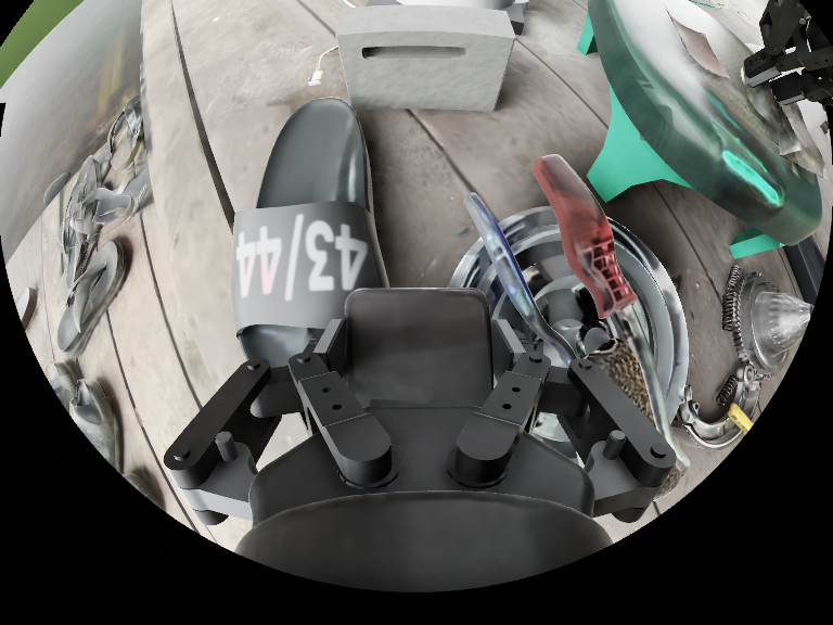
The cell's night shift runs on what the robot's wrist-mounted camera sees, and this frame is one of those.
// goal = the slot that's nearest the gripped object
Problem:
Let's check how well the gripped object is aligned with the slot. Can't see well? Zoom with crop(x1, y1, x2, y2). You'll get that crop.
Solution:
crop(80, 0, 600, 520)
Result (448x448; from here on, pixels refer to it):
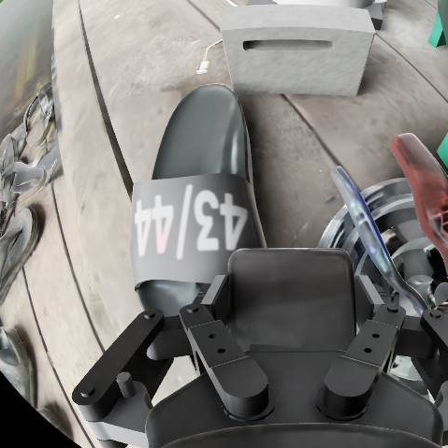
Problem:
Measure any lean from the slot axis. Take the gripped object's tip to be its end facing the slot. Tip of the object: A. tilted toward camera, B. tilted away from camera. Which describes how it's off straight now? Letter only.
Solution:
B
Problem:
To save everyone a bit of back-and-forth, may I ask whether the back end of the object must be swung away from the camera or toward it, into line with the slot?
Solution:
Away
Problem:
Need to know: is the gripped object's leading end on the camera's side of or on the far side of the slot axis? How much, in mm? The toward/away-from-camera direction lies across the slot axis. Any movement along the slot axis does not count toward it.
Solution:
Far side, 7 mm
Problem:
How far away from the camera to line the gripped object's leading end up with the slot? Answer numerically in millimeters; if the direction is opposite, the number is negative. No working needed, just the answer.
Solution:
-7
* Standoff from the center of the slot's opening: 172 mm
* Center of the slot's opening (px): (288, 44)
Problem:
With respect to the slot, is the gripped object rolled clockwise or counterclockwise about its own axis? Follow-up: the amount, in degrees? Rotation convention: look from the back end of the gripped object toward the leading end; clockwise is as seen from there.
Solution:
0°
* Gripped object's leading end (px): (290, 248)
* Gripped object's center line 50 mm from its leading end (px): (290, 336)
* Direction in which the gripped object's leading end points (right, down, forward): [-0.01, -0.96, 0.28]
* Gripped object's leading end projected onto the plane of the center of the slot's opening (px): (288, 50)
